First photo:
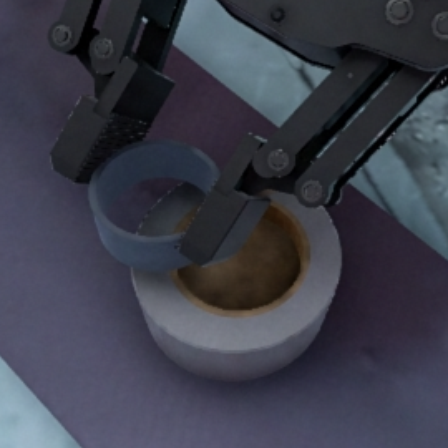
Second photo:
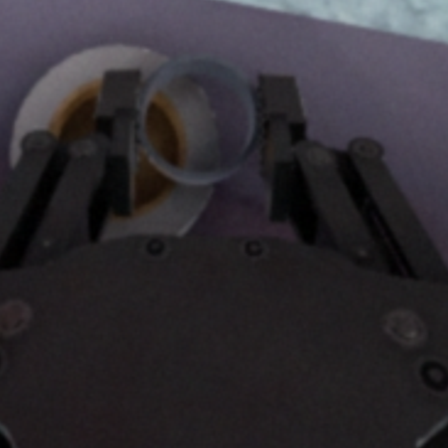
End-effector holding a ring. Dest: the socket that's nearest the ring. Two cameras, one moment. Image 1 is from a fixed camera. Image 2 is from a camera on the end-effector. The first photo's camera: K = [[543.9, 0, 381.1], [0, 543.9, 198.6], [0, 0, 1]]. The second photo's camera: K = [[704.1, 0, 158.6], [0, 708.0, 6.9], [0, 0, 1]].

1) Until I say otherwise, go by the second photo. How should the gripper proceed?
Tilt the ring's rear end 2 degrees up in the image, pivoting on its lower end. Shift the ring 20.6 mm left and 4.9 mm down in the image. Then push it straight in.
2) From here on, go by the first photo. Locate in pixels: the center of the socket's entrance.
(241, 251)
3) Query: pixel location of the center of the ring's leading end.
(162, 219)
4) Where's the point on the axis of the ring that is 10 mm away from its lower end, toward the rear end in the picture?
(159, 197)
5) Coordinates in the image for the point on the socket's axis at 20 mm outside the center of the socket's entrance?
(242, 212)
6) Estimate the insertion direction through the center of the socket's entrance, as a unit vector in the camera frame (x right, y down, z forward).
[-0.23, 0.53, 0.82]
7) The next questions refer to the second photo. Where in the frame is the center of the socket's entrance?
(115, 146)
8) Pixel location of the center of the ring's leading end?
(196, 124)
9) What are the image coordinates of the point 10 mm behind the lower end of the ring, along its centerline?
(198, 117)
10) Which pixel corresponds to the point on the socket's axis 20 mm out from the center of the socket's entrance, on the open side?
(110, 131)
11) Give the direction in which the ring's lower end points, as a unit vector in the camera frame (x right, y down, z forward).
[0.01, 0.31, 0.95]
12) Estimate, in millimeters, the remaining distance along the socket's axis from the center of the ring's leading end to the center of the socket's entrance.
3.1 mm
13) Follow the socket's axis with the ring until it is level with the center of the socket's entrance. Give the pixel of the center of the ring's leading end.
(196, 126)
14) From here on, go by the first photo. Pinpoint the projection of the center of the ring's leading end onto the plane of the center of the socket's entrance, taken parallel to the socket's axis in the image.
(163, 225)
